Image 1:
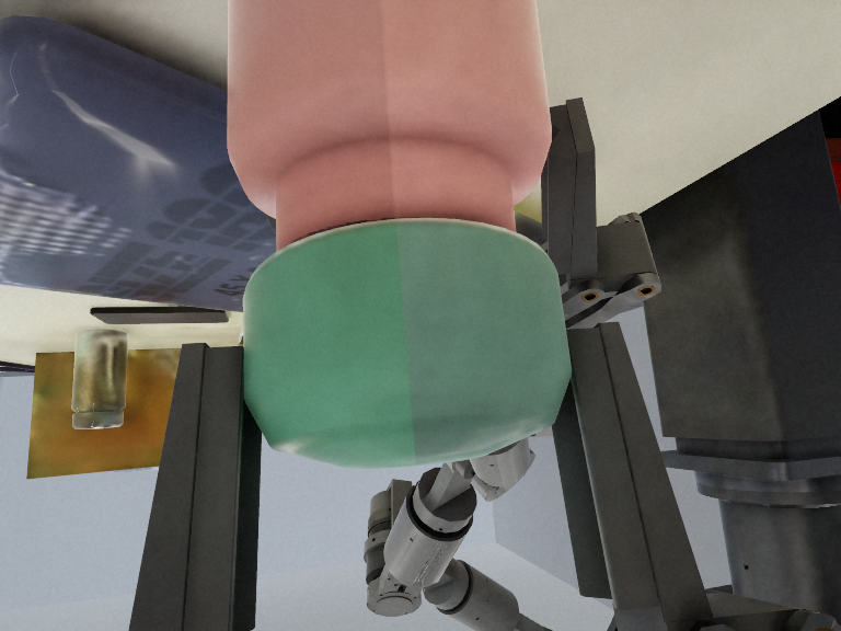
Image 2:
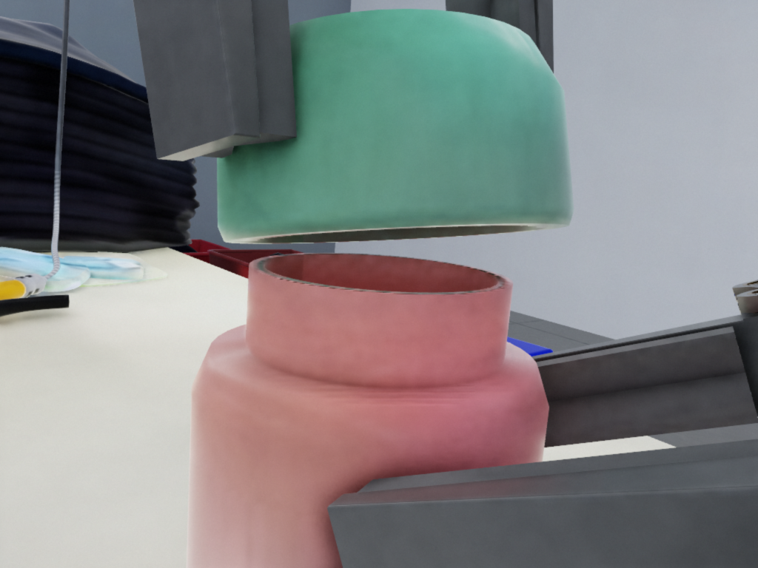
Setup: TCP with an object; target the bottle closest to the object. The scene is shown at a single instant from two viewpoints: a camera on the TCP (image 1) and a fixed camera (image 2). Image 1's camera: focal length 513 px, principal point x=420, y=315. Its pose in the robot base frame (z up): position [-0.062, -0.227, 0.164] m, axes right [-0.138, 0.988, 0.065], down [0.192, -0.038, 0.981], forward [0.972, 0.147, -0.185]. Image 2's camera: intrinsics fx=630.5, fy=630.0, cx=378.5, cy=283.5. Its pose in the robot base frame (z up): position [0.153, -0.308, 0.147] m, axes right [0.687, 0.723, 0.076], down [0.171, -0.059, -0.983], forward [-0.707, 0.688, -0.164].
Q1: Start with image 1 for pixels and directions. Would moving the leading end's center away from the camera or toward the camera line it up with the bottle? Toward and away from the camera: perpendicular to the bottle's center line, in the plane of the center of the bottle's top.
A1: toward

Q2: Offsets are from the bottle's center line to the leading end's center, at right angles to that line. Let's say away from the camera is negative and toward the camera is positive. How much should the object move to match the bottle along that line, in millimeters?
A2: +2.9 mm

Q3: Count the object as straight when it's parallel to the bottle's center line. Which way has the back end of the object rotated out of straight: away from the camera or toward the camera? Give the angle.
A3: Toward the camera, 10°

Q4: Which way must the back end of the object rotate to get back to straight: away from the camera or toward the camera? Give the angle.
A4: Away from the camera, 10°

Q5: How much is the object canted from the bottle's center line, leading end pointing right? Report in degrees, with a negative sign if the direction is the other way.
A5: -1
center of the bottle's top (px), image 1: x=398, y=258
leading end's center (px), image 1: x=402, y=292
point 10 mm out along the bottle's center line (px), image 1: x=400, y=298
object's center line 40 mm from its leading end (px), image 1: x=415, y=460
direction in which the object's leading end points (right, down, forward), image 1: [-0.08, -0.93, 0.35]
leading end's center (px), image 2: x=397, y=235
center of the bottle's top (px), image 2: x=382, y=270
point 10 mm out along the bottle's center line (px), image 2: x=386, y=223
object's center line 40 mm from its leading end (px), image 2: x=388, y=42
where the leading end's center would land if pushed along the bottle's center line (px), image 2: x=394, y=272
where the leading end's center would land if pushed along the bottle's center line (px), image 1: x=400, y=261

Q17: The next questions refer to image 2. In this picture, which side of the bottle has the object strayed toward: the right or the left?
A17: It has strayed toward the right.

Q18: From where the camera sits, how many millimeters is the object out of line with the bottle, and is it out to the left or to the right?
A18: 2.6 mm, to the right

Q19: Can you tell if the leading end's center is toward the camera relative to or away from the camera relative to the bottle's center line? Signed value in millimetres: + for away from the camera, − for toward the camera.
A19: -1.4

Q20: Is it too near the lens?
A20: Yes
